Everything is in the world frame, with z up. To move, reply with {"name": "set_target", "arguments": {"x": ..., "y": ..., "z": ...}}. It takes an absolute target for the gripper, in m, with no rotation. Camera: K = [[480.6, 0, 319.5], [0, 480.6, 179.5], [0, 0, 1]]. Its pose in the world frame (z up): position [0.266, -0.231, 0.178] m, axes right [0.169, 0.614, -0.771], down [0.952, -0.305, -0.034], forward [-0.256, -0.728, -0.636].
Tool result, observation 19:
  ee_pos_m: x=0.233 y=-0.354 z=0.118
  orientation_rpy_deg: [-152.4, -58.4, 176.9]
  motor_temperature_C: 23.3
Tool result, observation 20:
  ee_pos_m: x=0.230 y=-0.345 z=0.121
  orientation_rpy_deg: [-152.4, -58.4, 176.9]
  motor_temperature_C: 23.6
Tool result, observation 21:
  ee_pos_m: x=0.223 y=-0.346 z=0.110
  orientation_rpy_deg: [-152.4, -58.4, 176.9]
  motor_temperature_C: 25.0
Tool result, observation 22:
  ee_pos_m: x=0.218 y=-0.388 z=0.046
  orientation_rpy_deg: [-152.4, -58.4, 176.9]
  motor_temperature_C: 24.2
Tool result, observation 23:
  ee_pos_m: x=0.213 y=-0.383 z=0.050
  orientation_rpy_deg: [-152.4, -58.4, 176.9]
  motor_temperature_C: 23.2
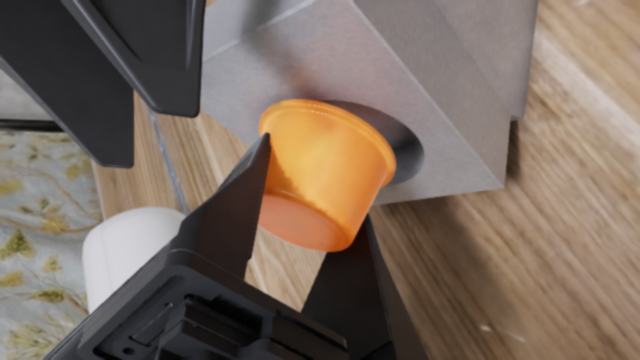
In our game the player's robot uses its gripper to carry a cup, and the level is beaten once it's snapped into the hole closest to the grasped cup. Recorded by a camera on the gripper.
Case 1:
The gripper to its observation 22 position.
{"name": "set_target", "arguments": {"x": 0.218, "y": -0.388, "z": 0.046}}
